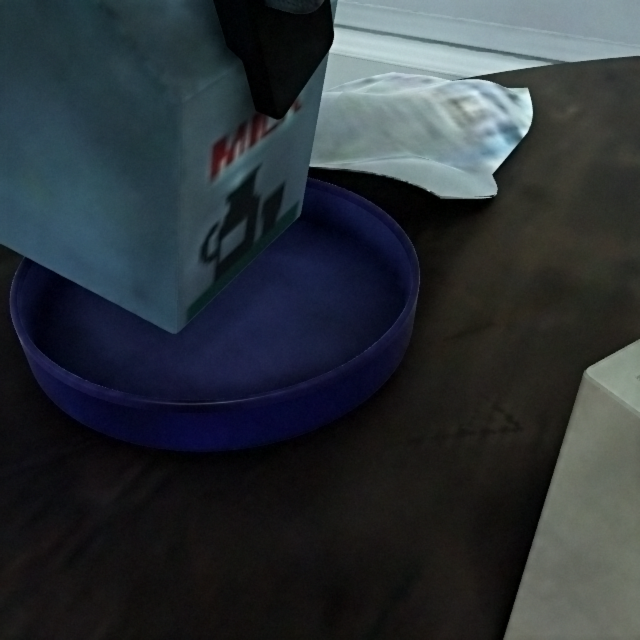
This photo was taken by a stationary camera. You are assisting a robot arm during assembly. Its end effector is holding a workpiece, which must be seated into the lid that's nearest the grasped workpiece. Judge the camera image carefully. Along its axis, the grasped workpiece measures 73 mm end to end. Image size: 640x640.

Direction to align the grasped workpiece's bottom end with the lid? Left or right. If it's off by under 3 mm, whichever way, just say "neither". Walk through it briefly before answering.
Bottom at [157, 228], lid at [219, 262]
Gap along the axis ≈ 7.0 mm
Pushed straight in, it lands at [161, 253]
Its miss has a component of 56.1 px left
Scale that way ≈ 4.27 px/mm
Offset = 56.1 / 4.27 = 13.1 mm
=> right
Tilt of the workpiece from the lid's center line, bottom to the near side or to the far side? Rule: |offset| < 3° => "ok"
far side
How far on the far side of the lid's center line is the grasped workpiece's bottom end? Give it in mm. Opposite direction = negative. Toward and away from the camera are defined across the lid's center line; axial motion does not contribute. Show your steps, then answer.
Bottom at [157, 228], lid at [219, 262]
Gap along the axis ≈ 7.0 mm
Pushed straight in, it lands at [161, 253]
Its miss has a component of 14.9 px to the far side
Scale that way ≈ 2.33 px/mm
Offset = 14.9 / 2.33 = 6.4 mm
=> 6.4
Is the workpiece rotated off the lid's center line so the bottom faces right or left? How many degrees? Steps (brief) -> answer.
Bottom at [157, 228]
50 mm back along its center line: [148, 18]
If it were straight, that would be at [121, 4]
The difference has a component of 26.0 px right
At about 5.43 px/mm, that's 26.0 / 5.43 = 4.8 mm
Its top leans asin(4.8 / 50) = 6° that way, so its bottom points left
=> 6° left
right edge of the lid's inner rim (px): [405, 240]
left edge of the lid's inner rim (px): [16, 286]
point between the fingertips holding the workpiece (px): [181, 38]
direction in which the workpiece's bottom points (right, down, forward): [-0.12, 0.69, 0.71]
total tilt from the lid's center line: 10°
